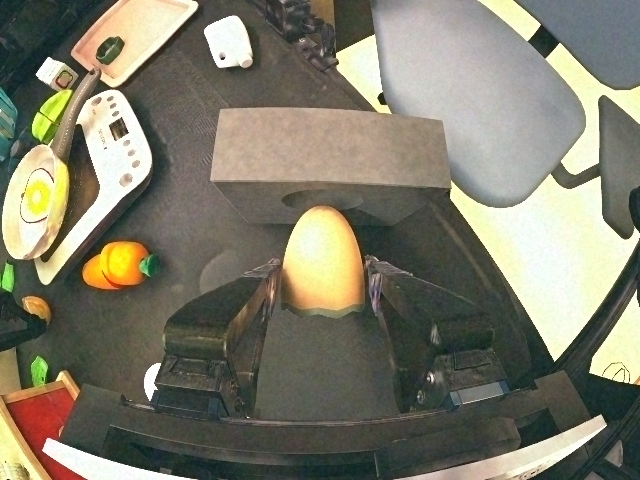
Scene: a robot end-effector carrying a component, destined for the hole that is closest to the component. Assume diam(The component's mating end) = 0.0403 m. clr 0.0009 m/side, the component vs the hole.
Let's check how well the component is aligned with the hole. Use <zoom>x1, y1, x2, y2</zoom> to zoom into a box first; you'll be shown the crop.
<zoom>220, 130, 430, 340</zoom>
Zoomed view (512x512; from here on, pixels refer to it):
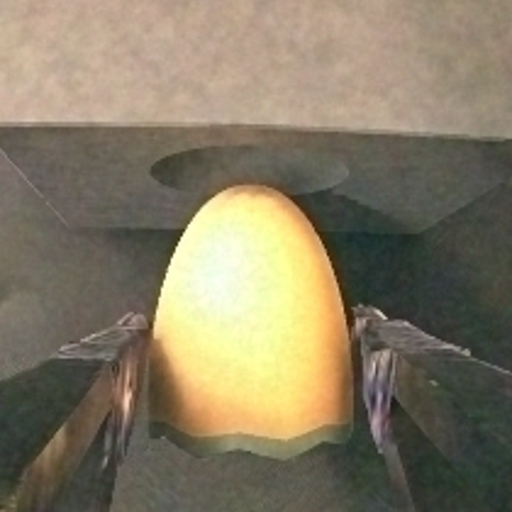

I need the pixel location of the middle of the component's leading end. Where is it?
[250, 184]

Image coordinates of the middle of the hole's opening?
[248, 174]

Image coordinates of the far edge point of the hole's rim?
[248, 197]

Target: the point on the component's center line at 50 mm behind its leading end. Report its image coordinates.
[250, 425]

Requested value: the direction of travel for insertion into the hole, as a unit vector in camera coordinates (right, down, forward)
[0.01, -0.99, 0.14]

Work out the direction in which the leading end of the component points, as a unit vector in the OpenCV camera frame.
[0.00, -1.00, -0.03]

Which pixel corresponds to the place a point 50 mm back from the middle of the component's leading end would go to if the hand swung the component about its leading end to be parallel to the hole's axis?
[248, 431]

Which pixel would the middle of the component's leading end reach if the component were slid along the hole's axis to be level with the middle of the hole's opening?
[250, 168]

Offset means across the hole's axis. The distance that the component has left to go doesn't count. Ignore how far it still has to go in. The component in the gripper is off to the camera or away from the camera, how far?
To the camera, 5 mm.

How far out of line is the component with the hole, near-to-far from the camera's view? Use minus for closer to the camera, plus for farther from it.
-5 mm

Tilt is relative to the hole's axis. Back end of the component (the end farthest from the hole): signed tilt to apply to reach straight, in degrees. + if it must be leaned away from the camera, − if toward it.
-10°

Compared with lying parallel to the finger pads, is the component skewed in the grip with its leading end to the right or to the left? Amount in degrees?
0°

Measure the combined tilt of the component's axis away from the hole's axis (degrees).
10°
